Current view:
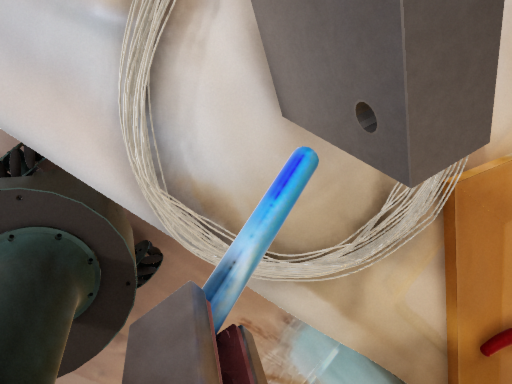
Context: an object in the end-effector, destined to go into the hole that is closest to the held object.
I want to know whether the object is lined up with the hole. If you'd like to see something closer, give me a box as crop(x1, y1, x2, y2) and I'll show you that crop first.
crop(200, 0, 440, 240)
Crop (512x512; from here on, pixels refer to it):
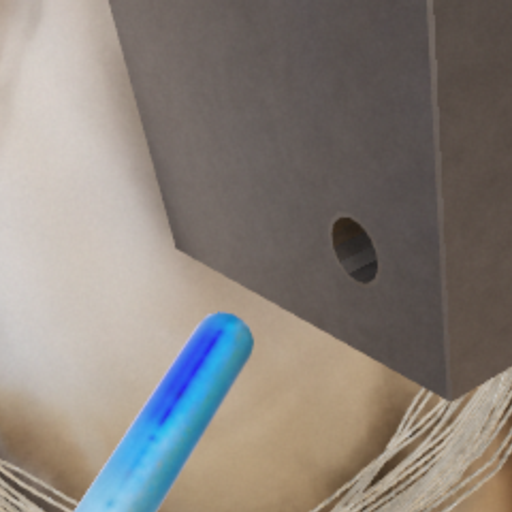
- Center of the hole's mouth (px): x=354, y=250
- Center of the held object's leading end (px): x=232, y=327
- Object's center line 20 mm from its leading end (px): x=169, y=425
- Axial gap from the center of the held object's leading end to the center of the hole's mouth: 25.0 mm
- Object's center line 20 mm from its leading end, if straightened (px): x=117, y=388
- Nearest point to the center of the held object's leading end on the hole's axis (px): x=222, y=319
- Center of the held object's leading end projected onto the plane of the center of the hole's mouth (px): x=367, y=256

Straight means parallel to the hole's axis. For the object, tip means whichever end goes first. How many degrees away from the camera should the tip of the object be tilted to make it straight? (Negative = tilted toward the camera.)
-20°

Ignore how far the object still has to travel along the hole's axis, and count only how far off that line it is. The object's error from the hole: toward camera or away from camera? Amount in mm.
Toward camera, 2.5 mm.

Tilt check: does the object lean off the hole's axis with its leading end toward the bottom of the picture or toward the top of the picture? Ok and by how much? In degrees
Up, 23 deg

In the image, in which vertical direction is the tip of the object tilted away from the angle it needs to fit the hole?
Up

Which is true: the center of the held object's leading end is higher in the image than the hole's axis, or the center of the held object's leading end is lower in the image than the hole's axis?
Lower

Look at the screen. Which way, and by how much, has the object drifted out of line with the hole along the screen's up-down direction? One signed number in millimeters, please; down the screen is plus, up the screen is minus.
+1.8 mm
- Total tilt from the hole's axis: 30 deg
